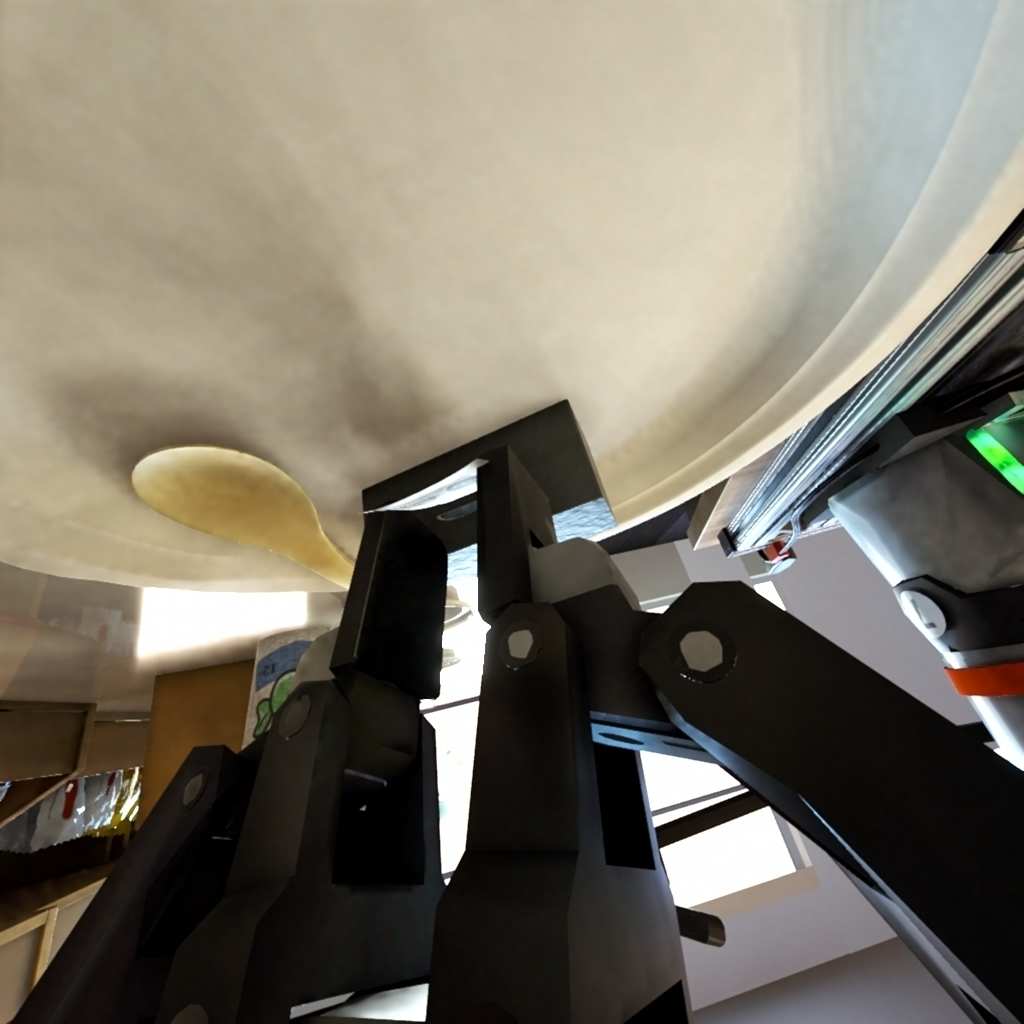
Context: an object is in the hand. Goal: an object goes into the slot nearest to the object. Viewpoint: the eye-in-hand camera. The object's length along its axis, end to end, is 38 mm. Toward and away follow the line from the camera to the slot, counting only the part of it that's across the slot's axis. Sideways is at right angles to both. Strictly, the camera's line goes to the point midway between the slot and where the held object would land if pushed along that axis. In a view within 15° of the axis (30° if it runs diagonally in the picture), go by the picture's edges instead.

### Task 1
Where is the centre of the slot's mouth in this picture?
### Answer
(480, 503)
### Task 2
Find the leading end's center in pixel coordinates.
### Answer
(480, 487)
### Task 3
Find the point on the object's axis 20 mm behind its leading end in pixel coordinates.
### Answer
(452, 488)
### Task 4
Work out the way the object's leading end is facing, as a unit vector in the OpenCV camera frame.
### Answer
[0.24, -0.08, 0.97]
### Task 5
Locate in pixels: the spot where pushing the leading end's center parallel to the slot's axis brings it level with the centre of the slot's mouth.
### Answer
(492, 497)
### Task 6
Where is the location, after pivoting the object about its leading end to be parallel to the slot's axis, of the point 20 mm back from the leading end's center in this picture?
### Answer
(442, 455)
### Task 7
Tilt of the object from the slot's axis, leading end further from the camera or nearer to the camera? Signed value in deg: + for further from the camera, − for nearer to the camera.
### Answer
21
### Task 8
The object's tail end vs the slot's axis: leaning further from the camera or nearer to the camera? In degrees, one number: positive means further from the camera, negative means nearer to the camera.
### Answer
-21
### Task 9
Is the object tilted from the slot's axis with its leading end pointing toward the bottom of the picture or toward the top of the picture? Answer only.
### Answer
up
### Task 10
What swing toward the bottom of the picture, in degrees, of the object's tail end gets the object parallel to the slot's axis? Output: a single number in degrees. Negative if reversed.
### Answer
-13
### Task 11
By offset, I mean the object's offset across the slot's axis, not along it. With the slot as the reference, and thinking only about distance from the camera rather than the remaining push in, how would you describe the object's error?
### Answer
Closer to the camera than the target
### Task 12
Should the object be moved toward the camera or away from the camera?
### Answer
away from the camera
